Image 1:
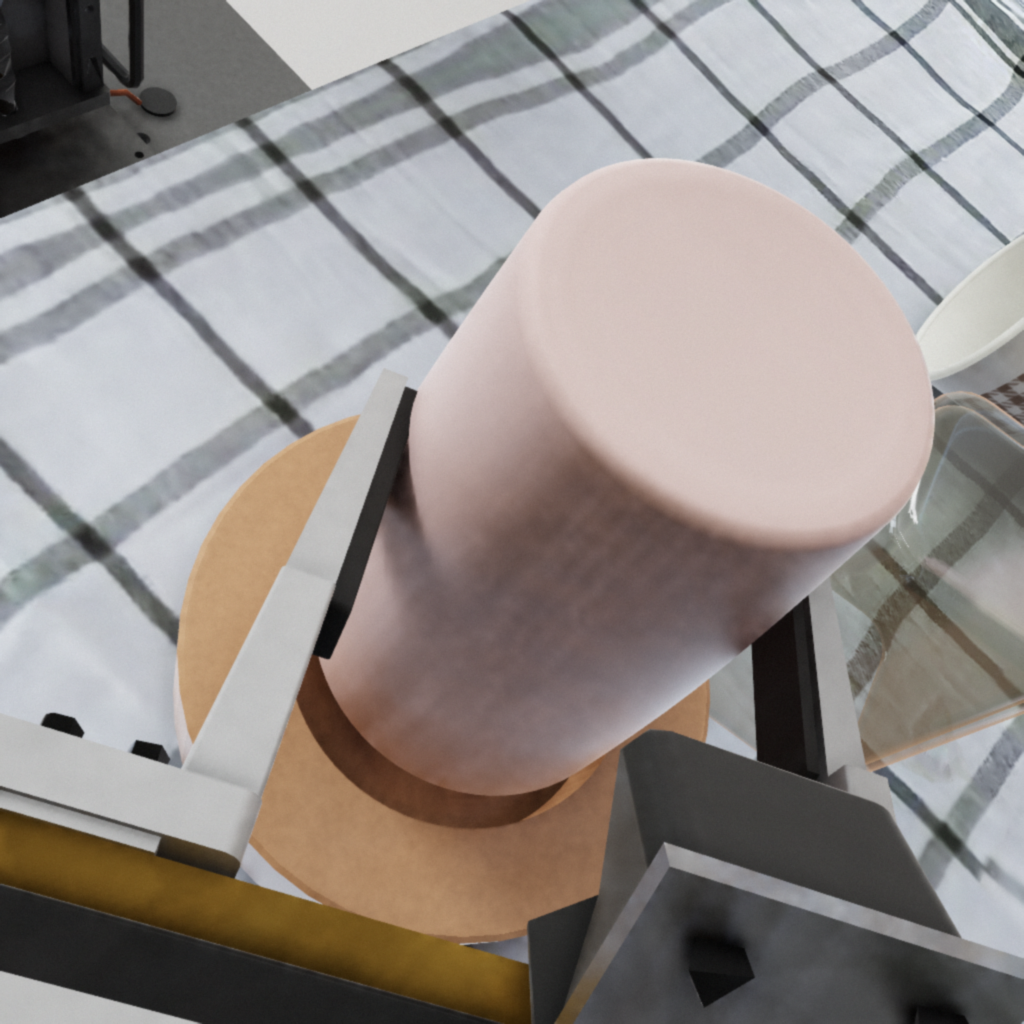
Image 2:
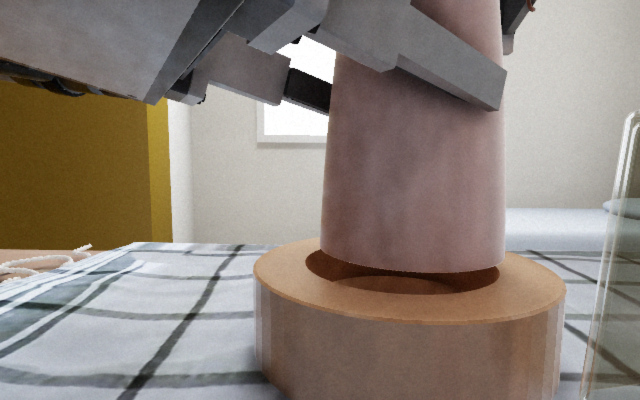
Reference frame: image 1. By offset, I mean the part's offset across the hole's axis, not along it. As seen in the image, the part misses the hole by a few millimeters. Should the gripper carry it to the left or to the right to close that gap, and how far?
To the left, 2.2 mm
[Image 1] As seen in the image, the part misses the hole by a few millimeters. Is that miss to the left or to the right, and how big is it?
To the right, 2.2 mm
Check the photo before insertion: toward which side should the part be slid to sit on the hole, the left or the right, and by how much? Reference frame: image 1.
The left, 2.2 mm
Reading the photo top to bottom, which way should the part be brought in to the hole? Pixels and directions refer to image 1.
Toward the bottom
